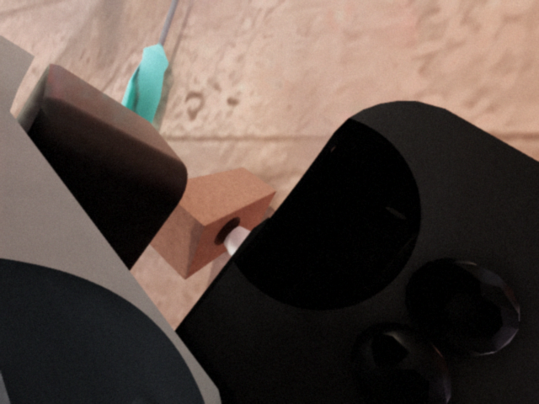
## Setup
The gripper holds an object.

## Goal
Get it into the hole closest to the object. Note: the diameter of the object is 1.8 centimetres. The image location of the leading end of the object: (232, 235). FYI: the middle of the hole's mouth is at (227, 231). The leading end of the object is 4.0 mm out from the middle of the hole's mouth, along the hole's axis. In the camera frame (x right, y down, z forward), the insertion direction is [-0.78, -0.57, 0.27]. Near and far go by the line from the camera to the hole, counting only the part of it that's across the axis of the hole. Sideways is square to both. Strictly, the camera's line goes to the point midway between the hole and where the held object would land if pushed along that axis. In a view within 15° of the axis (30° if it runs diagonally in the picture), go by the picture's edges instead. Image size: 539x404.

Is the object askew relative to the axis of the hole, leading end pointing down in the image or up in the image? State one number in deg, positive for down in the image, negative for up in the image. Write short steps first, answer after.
Leading end at (232, 235)
10 mm back along its center line: (244, 246)
If it were straight, that would be at (245, 245)
The difference has a component of 0.8 px down in the image
At about 1.78 px/mm, that's 0.8 / 1.78 = 0.4 mm
Its back end leans asin(0.4 / 10) = 2° that way, so its leading end points up in the image
Answer: -2

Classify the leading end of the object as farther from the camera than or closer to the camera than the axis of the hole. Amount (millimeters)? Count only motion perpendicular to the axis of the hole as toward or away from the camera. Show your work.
Leading end at (232, 235), hole at (227, 231)
Gap along the axis ≈ 4.0 mm
Pushed straight in, it lands at (227, 231)
Its miss has a component of 0.1 px closer to the camera
Scale that way ≈ 0.56 px/mm
Offset = 0.1 / 0.56 = 0.2 mm
Answer: closer, 0.2 mm
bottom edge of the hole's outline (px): (215, 245)
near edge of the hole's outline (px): (222, 227)
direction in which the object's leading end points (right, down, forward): [-0.75, -0.60, 0.28]
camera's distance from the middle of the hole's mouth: 12.5 cm
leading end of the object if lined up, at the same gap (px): (232, 235)
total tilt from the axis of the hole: 2°
